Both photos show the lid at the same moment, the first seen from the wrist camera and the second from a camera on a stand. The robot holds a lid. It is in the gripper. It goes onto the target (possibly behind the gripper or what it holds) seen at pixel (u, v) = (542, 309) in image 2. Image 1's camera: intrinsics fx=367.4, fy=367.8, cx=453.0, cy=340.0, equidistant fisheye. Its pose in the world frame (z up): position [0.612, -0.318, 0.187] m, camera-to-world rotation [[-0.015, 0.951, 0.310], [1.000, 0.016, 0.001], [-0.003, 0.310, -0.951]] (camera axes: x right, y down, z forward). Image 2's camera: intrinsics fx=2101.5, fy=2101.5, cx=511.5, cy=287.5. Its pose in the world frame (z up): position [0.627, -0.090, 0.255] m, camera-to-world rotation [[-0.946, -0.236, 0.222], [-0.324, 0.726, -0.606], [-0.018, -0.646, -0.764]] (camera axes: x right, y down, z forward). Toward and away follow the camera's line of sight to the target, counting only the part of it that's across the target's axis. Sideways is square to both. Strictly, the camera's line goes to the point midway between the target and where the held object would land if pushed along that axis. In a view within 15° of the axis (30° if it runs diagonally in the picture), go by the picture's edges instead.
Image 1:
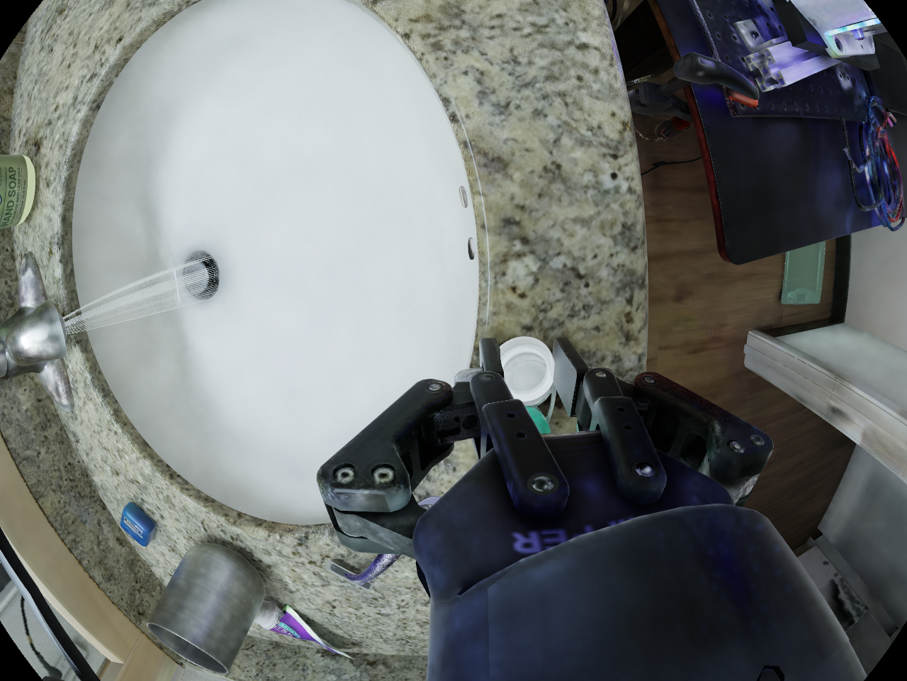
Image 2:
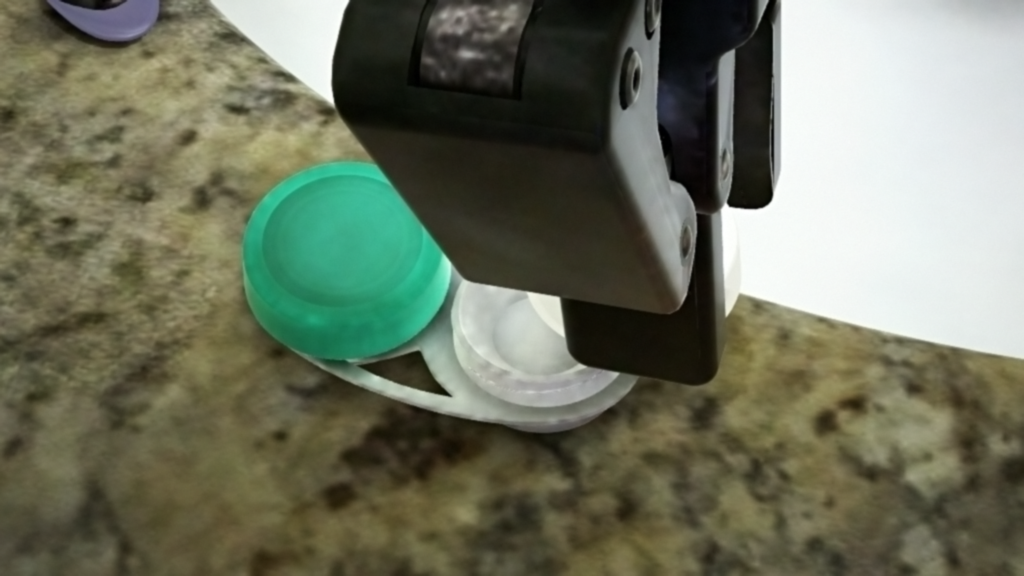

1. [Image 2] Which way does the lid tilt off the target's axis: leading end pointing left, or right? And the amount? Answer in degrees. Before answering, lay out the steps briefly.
Leading end at (632, 272)
10 mm back along its center line: (633, 226)
If it were straight, that would be at (634, 226)
The difference has a component of 0.5 px left
At about 7.02 px/mm, that's 0.5 / 7.02 = 0.1 mm
Its back end leans asin(0.1 / 10) = 1° that way, so its leading end points right
=> 1° right
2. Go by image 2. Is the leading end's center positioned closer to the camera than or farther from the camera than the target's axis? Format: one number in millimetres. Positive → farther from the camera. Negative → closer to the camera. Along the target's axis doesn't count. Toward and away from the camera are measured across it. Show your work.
Image 2: leading end at (632, 272), target at (542, 309)
Image 1: leading end at (522, 367), target at (528, 383)
Let g be the gap along the axis, d the offset away from image 2's camera, and s the offset to the right in image 2
s ≈ 13.1 mm
In image 2 it looks 5.3 mm out along the axis: 0.64 g + 0.77 d - 0.03 s = 5.3
In image 1 it looks 0.3 mm across the axis (right is positive): -0.99 d + 0.17 s = 0.3
Solving: g = 6.6 mm, d = 1.9 mm
=> 1.9
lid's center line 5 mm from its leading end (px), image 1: (523, 371)
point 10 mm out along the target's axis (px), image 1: (532, 391)
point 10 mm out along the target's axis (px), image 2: (542, 265)
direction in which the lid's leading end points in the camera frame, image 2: [0.02, 0.65, 0.76]
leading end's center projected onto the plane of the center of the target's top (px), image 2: (631, 301)
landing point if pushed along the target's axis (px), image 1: (520, 362)
